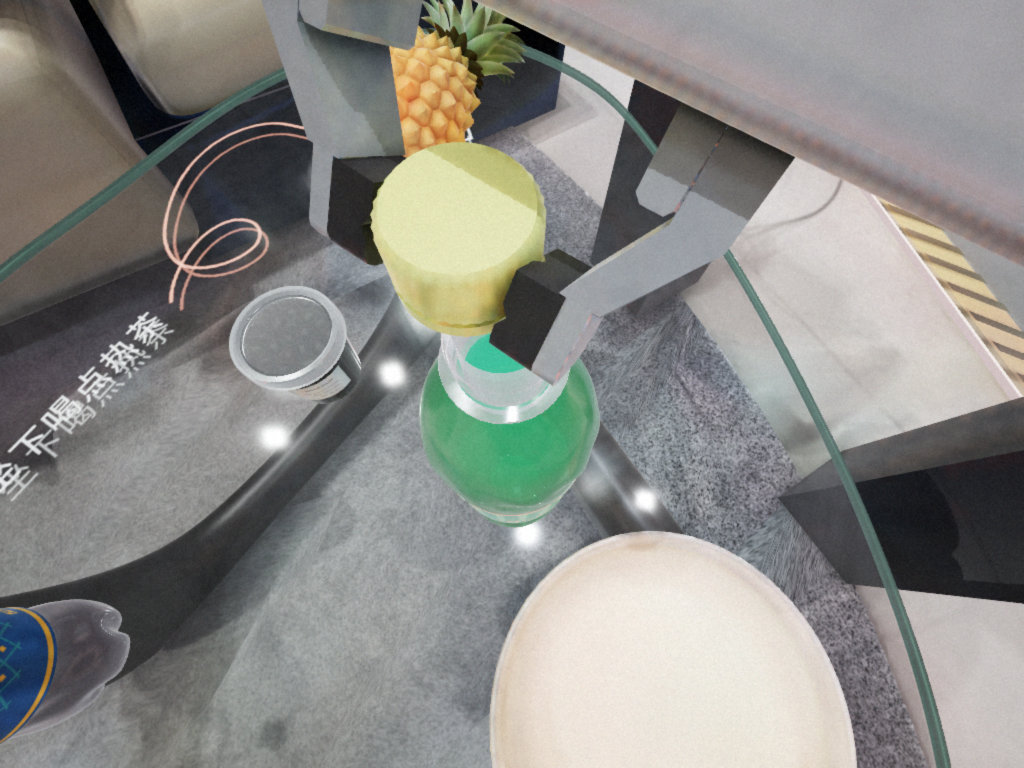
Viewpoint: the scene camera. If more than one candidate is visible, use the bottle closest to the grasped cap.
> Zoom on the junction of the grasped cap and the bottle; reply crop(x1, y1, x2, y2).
crop(330, 160, 610, 440)
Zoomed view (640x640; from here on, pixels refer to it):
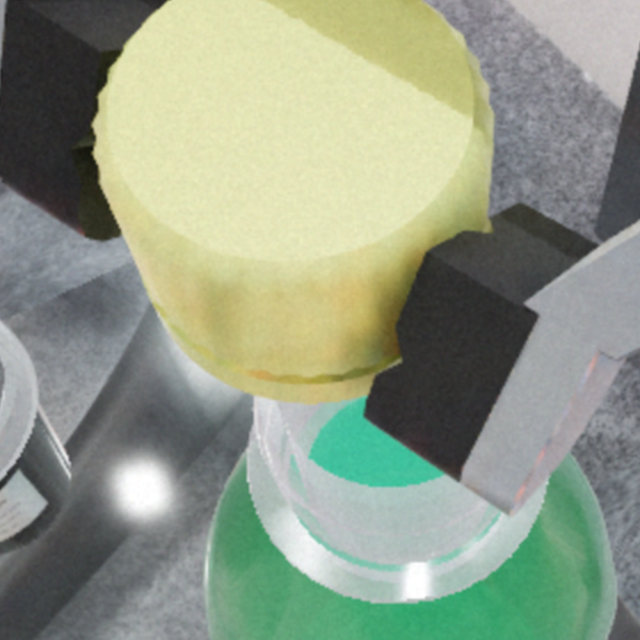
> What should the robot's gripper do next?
Swing the grasped cap's top 2 deg away from the camera, pivoting on its lower end. Shift the grasped cap 5.3 mm right and 11.8 mm toward the camera. Then push it straight on.
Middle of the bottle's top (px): x=391, y=379
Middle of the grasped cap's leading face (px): x=315, y=249
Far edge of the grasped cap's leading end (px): x=297, y=112
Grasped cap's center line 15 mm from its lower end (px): x=297, y=140
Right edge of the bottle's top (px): x=528, y=360
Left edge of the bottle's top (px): x=253, y=398
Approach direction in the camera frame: [0.02, 0.35, 0.94]
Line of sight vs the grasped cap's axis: 33 deg
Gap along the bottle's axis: 4.9 mm
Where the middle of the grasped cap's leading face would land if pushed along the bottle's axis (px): x=321, y=279
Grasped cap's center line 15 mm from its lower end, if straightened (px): x=294, y=134
